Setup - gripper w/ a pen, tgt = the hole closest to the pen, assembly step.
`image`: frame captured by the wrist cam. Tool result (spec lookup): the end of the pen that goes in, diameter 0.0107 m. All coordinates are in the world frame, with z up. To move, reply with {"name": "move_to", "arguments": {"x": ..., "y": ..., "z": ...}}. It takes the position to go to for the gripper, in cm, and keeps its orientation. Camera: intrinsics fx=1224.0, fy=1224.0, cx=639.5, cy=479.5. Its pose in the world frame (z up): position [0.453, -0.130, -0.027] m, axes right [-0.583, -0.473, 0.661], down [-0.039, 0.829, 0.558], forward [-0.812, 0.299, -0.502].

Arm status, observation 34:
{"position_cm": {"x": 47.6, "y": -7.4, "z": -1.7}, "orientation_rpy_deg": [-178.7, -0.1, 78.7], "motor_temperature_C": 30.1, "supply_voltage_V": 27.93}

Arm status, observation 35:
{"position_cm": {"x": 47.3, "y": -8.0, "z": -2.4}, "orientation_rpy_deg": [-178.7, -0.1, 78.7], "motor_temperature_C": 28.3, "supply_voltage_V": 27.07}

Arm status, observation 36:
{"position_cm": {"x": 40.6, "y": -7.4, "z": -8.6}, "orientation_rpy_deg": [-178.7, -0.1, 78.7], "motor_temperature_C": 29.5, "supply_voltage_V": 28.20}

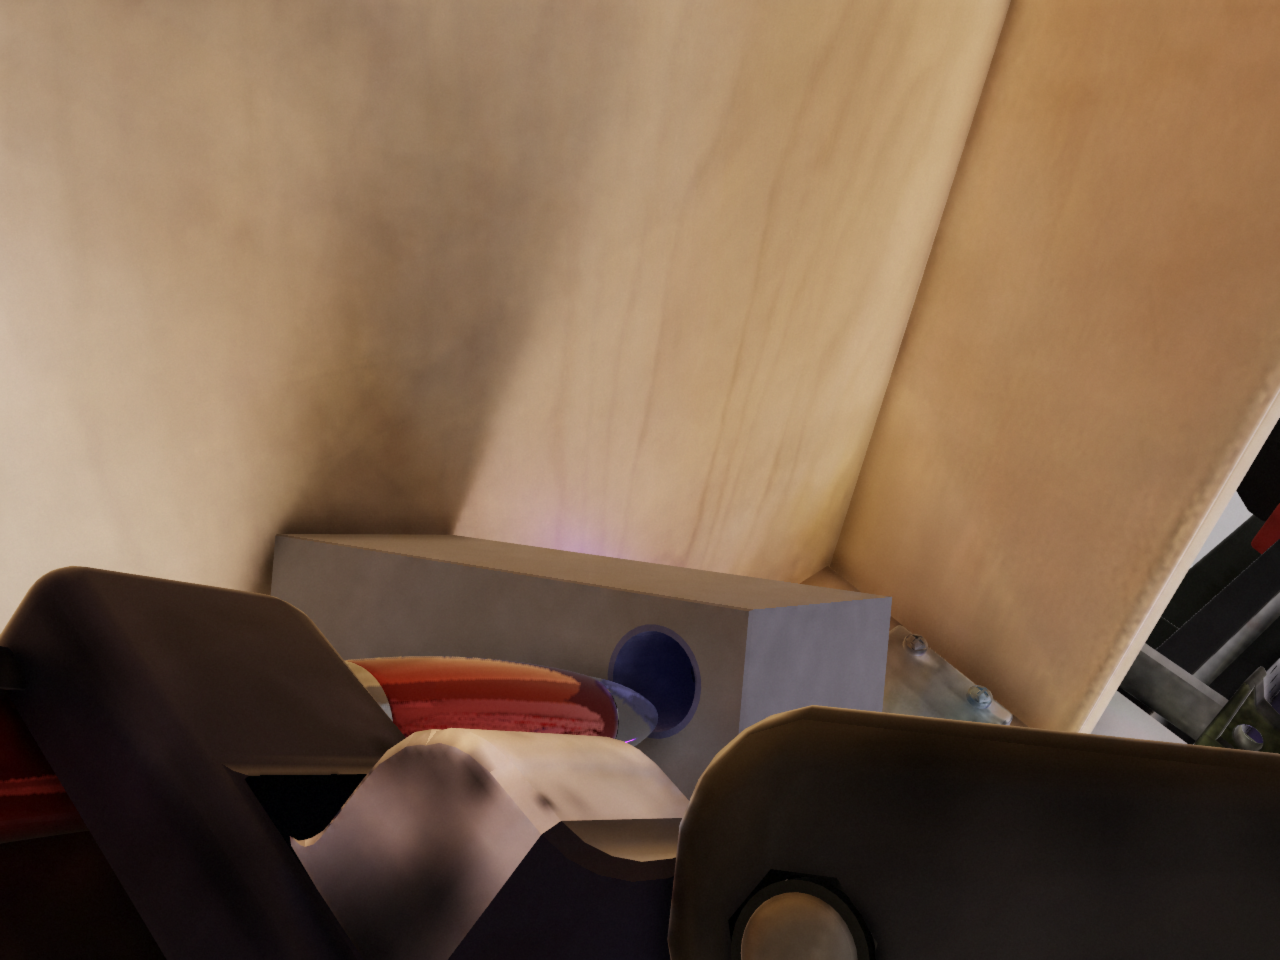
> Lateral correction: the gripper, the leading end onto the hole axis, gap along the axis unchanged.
{"name": "move_to", "arguments": {"x": 40.6, "y": -7.7, "z": -8.9}}
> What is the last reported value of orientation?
[-178.7, -0.1, 78.7]
